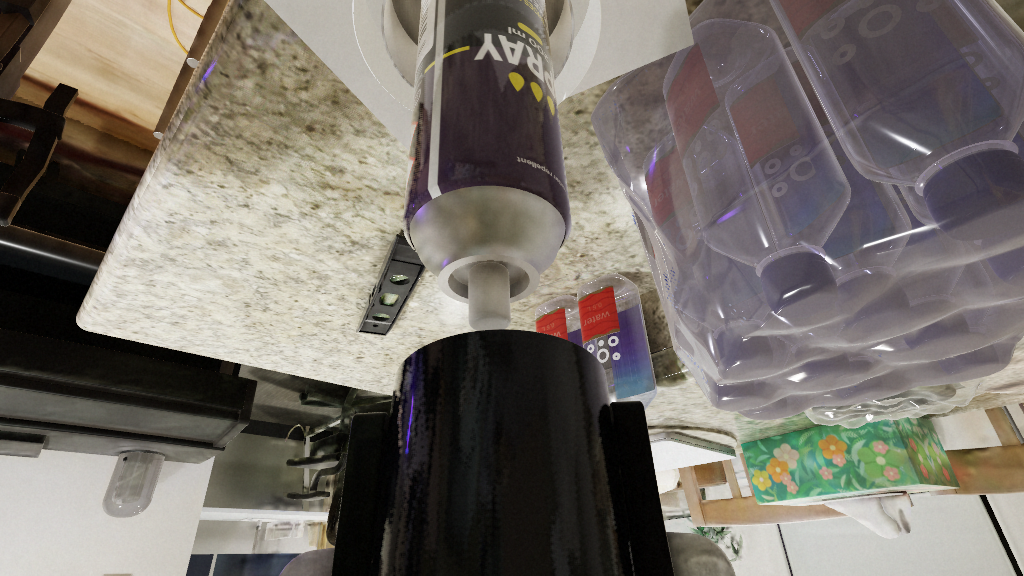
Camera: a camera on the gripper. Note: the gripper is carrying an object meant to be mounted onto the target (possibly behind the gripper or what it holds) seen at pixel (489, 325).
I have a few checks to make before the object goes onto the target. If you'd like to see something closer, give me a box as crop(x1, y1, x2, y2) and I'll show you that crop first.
crop(290, 196, 670, 576)
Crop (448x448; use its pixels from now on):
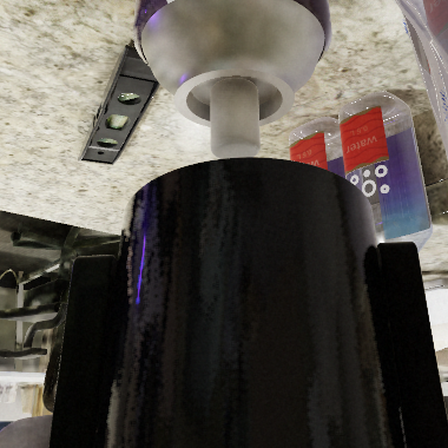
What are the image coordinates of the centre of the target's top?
[235, 152]
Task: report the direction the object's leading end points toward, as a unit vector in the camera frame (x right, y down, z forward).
[-0.02, -0.78, 0.63]
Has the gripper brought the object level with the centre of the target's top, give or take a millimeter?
No
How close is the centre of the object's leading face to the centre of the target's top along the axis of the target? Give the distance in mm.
20.2 mm
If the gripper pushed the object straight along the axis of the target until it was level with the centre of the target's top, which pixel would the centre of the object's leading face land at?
[246, 140]
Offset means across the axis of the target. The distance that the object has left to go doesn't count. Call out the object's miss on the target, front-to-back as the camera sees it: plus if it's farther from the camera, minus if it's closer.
-6.4 mm
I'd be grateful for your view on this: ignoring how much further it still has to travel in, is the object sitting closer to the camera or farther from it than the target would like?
closer
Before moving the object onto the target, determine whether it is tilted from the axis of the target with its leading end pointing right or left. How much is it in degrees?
Right, 1°
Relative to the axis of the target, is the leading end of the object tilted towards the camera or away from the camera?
Away
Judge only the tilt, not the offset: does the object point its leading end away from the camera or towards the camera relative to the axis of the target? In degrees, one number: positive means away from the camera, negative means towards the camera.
10
